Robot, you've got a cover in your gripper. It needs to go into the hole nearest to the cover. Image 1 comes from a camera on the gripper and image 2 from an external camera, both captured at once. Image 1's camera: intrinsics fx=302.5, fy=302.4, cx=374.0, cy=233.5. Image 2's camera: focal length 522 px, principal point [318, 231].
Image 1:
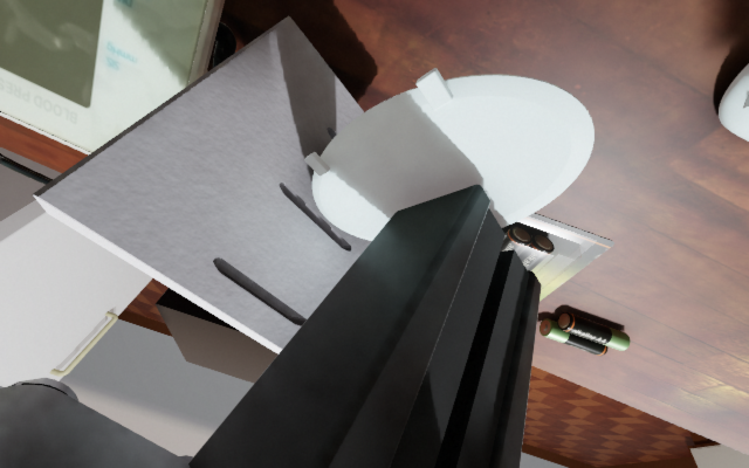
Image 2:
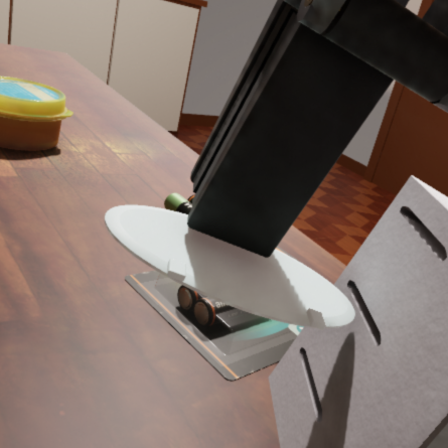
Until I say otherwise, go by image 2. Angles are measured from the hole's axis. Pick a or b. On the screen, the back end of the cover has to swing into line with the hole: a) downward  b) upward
b

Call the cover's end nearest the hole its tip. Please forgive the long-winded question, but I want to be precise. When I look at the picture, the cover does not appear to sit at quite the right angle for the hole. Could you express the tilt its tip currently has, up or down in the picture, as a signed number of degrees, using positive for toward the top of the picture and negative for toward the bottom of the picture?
+3°

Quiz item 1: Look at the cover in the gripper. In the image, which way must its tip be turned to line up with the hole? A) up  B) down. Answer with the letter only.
B

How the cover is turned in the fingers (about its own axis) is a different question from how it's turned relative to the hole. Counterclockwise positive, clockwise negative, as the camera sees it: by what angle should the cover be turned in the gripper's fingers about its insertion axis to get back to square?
-6°

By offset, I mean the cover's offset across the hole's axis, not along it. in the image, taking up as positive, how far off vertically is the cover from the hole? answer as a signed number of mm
-1 mm

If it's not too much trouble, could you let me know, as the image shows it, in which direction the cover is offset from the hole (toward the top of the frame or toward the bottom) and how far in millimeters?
Toward the bottom of the frame, 1 mm

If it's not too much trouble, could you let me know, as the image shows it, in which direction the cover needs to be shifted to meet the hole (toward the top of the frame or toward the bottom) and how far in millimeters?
Toward the top of the frame, 1 mm

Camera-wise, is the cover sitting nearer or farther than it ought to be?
farther

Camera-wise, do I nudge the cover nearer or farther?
nearer

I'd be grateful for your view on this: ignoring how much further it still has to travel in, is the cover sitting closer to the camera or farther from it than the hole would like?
farther
